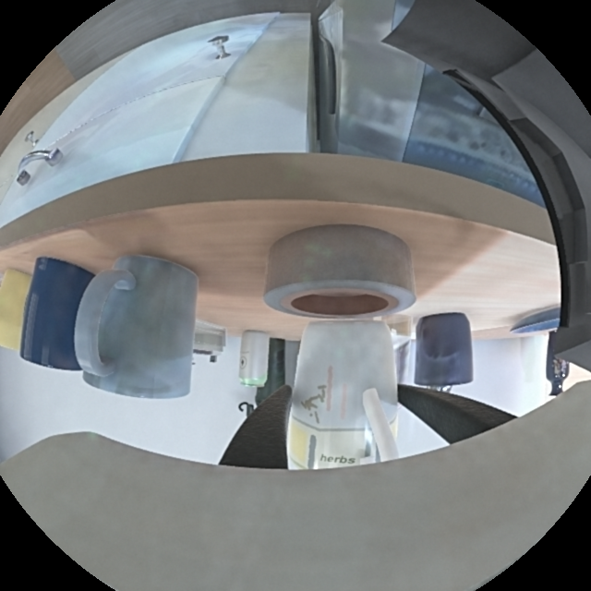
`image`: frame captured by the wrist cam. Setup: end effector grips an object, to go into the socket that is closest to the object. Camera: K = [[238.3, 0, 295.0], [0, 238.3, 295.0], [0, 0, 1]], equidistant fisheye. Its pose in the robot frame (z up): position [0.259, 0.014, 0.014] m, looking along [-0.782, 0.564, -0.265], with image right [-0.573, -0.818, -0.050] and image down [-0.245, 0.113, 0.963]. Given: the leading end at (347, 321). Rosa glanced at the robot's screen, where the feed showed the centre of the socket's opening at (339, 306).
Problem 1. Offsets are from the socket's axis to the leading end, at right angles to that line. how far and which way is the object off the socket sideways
4.5 mm right
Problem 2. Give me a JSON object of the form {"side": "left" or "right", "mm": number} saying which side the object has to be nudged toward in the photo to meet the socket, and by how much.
{"side": "left", "mm": 4.5}
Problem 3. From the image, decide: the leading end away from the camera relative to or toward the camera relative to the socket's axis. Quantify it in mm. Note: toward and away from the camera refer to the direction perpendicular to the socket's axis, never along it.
Unclear from this view: probably between 4.0 mm away and 15.0 mm away. A closer look or another angle would help.
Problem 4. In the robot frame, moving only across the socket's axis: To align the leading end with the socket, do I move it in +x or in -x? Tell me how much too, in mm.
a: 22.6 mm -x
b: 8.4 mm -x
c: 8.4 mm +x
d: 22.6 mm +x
c
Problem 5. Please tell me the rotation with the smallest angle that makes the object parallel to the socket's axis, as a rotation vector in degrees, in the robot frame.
[4, 11, 0]
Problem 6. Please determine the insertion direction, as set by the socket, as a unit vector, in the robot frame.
[0.00, 0.00, -1.00]
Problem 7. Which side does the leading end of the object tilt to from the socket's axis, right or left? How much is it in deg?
0.4° left
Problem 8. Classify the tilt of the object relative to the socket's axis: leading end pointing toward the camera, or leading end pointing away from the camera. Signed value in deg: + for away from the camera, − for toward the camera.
-11.9
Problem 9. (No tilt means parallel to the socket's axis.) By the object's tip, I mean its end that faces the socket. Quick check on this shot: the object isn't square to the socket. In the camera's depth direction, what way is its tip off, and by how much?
Toward the camera, 11.9°
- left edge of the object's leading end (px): (308, 321)
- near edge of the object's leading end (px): (347, 323)
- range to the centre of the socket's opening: 13.9 cm
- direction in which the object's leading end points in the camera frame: [0.00, -1.00, 0.07]
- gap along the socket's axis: 7.7 mm
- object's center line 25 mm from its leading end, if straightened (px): (346, 363)
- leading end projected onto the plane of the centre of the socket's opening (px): (347, 308)
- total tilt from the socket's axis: 11.9°
